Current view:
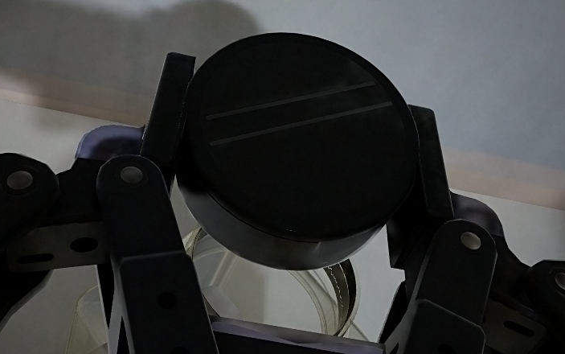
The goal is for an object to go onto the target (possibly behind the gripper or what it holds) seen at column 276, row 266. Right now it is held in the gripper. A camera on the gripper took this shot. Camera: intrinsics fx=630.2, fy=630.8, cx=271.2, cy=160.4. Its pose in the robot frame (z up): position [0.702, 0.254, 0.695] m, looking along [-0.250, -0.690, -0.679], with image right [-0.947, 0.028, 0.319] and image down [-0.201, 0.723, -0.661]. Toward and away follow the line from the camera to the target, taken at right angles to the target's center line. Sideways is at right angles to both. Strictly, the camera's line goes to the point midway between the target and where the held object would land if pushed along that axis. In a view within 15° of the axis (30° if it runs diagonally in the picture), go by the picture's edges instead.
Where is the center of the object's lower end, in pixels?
x=285, y=167
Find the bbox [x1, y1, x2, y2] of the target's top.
[187, 195, 361, 352]
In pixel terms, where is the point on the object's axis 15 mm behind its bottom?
x=300, y=133
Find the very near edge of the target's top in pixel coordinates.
x=240, y=338
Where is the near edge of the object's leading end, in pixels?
x=235, y=256
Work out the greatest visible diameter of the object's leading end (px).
223 px
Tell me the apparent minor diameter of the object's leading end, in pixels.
185 px
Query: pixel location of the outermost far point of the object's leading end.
x=327, y=93
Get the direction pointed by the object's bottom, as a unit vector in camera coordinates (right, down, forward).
[-0.21, 0.52, 0.83]
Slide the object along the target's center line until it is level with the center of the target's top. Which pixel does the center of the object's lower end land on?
x=253, y=230
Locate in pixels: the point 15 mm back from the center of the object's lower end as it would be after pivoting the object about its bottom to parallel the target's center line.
x=307, y=124
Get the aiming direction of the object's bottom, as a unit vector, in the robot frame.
[-0.12, -0.21, -0.97]
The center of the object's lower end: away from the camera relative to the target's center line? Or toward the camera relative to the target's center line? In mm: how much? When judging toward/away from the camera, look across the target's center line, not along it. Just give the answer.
Away, 7.1 mm
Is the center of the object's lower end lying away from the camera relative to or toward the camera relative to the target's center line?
Away
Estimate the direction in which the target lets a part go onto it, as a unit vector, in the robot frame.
[0.00, 0.00, -1.00]
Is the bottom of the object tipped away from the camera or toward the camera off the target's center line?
Away
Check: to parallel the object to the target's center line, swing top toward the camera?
No
